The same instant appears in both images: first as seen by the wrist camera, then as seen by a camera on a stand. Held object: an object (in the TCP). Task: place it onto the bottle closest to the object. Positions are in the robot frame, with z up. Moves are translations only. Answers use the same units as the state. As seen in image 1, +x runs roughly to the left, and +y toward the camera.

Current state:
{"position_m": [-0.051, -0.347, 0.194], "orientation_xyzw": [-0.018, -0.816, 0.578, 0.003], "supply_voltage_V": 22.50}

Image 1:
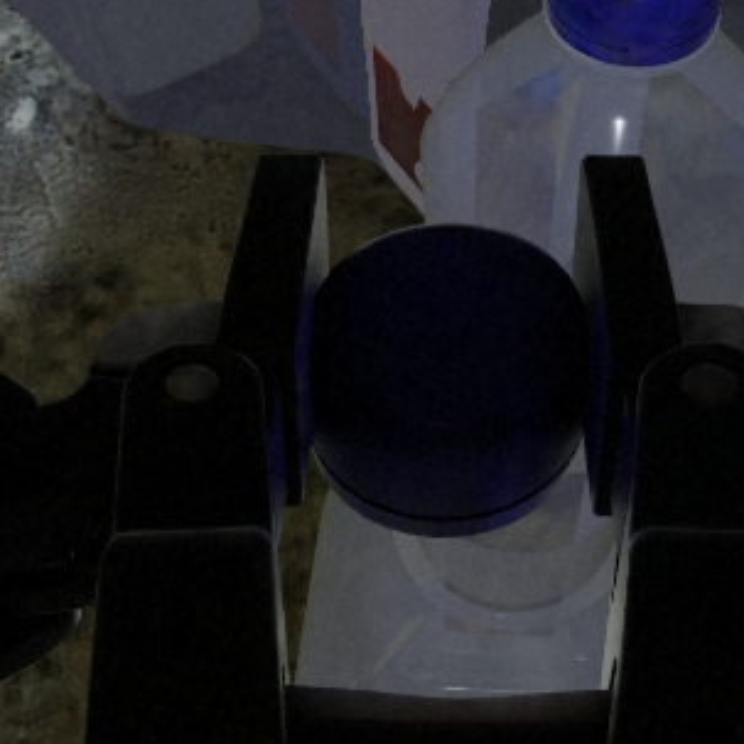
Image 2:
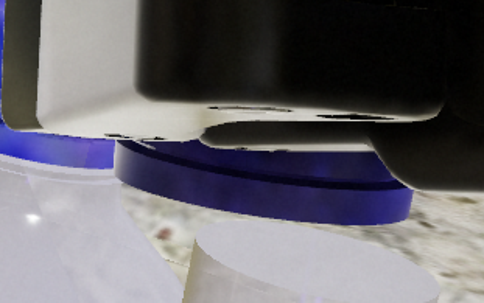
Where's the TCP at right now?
[-0.051, -0.347, 0.194]
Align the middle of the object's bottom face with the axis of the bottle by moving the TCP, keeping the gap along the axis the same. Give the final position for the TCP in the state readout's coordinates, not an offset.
[-0.060, -0.346, 0.194]
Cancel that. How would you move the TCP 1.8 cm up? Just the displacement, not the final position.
[0.000, 0.000, 0.018]
